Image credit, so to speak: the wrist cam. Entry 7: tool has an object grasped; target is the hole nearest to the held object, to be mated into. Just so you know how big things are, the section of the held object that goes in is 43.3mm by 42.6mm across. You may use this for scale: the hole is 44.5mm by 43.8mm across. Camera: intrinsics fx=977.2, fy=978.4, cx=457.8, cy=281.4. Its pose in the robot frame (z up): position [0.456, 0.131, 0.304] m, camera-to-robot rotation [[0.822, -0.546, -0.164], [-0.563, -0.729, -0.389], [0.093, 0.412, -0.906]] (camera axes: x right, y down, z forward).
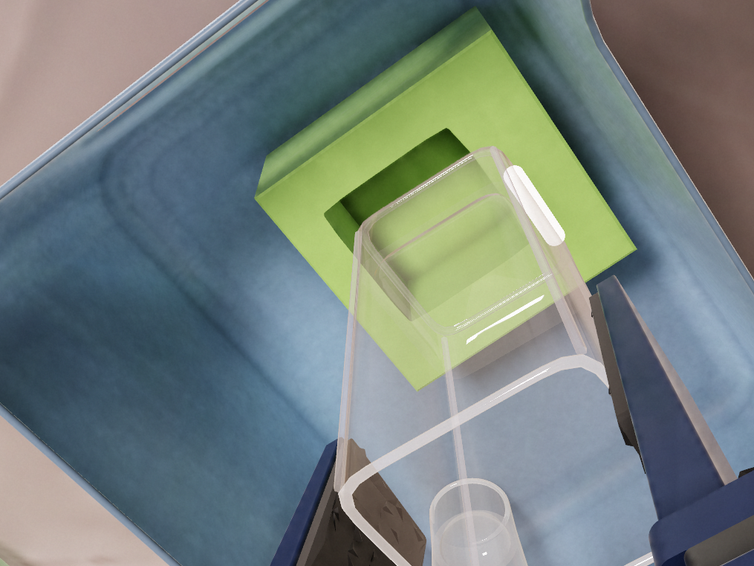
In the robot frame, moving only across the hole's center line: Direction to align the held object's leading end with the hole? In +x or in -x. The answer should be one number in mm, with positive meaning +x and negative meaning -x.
-11.7
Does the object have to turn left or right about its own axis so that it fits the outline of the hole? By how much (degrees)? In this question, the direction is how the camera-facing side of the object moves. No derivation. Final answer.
left, 1°
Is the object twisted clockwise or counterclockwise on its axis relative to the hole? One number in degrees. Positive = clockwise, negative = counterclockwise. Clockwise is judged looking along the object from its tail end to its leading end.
1
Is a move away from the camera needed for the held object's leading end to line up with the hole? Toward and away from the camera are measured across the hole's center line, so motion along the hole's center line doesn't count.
yes
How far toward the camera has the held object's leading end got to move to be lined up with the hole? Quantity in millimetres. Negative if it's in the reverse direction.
-9.5
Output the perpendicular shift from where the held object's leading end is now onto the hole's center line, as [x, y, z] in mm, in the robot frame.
[-11.7, -5.4, 0.0]
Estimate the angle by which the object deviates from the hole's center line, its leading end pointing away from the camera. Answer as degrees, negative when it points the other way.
-7
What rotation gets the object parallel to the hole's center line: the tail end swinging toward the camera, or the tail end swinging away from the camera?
toward
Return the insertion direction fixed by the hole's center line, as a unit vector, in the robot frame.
[0.00, 0.00, -1.00]
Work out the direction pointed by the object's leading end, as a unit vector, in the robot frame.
[0.06, 0.11, -0.99]
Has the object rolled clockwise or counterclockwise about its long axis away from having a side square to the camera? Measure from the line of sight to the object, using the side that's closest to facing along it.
counterclockwise
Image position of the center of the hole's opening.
(429, 228)
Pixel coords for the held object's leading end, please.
(466, 243)
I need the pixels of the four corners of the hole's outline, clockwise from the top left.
(319, 213), (449, 122), (534, 242), (410, 324)
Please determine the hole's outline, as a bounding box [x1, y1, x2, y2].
[319, 122, 534, 324]
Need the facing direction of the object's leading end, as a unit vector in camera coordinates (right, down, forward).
[-0.11, -0.52, 0.85]
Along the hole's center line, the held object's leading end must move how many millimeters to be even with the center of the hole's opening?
39.5 mm
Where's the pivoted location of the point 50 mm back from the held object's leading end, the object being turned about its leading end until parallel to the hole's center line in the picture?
(491, 338)
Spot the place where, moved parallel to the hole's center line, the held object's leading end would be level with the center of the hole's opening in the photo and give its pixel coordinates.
(452, 190)
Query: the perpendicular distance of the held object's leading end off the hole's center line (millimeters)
12.8 mm
